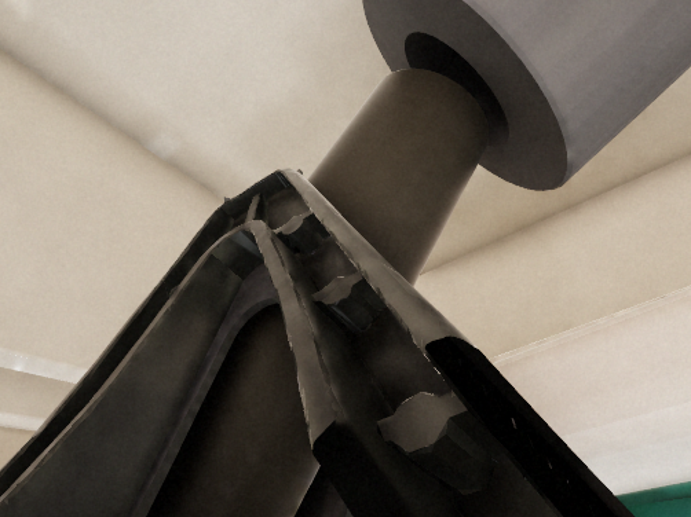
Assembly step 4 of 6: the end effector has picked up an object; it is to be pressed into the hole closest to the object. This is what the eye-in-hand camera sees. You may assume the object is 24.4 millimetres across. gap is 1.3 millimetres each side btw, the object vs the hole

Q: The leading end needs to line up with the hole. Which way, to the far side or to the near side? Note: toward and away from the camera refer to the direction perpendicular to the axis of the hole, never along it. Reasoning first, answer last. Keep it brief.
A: Leading end at (428, 121), hole at (454, 93)
Gap along the axis ≈ 6.2 mm
Pushed straight in, it lands at (452, 99)
Its miss has a component of 5.2 px to the far side
Scale that way ≈ 1.85 px/mm
Offset = 5.2 / 1.85 = 2.8 mm
Answer: Near side
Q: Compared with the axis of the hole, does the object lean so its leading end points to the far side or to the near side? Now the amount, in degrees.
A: 27° to the far side
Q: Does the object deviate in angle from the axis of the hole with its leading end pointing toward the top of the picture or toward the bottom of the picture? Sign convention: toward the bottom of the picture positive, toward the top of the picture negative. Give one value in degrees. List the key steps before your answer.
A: Leading end at (428, 121)
50 mm back along its center line: (285, 349)
If it were straight, that would be at (247, 294)
The difference has a component of 55.7 px toward the bottom of the picture
At about 5.73 px/mm, that's 55.7 / 5.73 = 9.7 mm
Its tail end leans asin(9.7 / 50) = 11° that way, so its leading end points toward the top of the picture
Answer: -11
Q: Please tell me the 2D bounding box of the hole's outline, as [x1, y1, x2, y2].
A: [404, 32, 508, 146]
